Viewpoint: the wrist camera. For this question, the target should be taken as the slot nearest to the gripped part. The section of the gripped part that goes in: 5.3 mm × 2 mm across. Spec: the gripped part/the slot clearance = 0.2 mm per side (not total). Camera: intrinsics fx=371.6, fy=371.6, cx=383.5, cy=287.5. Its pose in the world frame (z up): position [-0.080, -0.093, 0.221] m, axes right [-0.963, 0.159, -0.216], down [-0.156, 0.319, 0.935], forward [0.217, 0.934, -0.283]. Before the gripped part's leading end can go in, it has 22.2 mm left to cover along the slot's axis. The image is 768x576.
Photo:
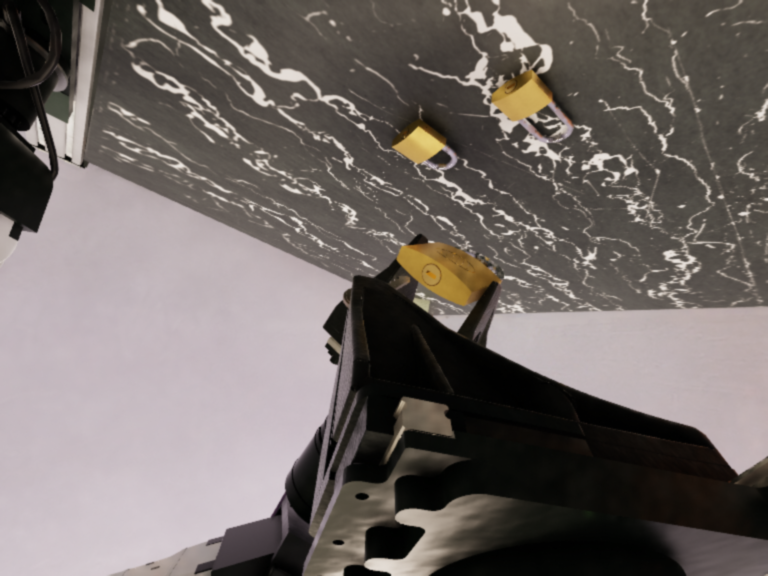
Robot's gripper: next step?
Tilt the gripped part's rear end 10° toward the top of the picture, pivoting on its leading end. Roll it 6° clockwise, as seen from its rear end. Move the gripped part 1 mm toward the bottom of the picture and 1 mm further from the camera. Then slide it straight in.
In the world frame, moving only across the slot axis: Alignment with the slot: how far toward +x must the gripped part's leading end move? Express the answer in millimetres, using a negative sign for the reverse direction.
1
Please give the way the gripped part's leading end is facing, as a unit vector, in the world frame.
[-0.33, 0.71, -0.63]
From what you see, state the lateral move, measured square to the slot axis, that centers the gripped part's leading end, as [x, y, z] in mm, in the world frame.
[0.9, 1.1, 0.9]
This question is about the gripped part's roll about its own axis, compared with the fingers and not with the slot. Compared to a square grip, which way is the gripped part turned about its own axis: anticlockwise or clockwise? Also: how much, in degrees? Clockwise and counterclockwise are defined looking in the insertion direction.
Can't tell exactly from this view: probably between 9° clockwise and 19° anticlockwise. A closer look or another angle would help.
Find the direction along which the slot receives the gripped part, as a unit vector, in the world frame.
[-0.42, 0.77, -0.49]
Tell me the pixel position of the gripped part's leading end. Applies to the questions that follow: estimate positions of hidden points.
[408, 278]
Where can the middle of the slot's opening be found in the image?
[431, 274]
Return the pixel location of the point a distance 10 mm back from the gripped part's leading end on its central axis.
[397, 284]
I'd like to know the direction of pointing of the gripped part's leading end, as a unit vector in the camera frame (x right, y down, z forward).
[0.56, -0.31, 0.77]
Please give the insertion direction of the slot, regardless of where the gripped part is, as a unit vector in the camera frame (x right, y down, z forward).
[0.63, -0.15, 0.76]
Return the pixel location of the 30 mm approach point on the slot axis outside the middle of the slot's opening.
[396, 282]
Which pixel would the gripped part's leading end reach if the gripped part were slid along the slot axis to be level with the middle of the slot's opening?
[433, 272]
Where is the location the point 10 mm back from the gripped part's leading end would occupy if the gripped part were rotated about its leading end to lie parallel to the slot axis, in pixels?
[395, 281]
